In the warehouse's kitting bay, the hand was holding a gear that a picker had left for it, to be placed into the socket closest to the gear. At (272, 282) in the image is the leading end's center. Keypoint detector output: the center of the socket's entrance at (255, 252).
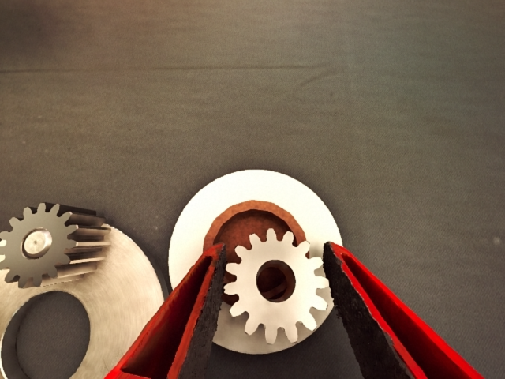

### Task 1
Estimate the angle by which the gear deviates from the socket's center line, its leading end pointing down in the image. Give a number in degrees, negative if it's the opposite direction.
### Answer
12.6
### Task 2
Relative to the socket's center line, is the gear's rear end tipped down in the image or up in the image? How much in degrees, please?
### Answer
12.6° up
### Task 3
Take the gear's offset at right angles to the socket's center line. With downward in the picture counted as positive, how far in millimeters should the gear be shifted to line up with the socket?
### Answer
-14.4 mm
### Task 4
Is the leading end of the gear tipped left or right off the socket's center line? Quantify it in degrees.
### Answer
0.2° left
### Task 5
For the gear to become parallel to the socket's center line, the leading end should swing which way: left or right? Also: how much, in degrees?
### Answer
0.2° right
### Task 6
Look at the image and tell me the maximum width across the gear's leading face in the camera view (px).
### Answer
92
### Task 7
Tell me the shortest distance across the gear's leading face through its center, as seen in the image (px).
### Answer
83
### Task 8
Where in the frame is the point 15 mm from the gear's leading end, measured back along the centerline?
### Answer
(274, 281)
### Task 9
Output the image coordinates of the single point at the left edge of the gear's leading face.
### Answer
(230, 282)
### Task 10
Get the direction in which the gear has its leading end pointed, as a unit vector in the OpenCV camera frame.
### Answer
[0.03, 0.45, 0.89]
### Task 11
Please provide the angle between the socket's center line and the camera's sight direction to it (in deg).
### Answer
3.2
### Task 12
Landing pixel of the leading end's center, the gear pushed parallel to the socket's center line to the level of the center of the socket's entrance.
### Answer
(271, 280)
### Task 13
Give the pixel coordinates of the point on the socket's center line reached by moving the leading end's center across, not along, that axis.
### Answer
(255, 253)
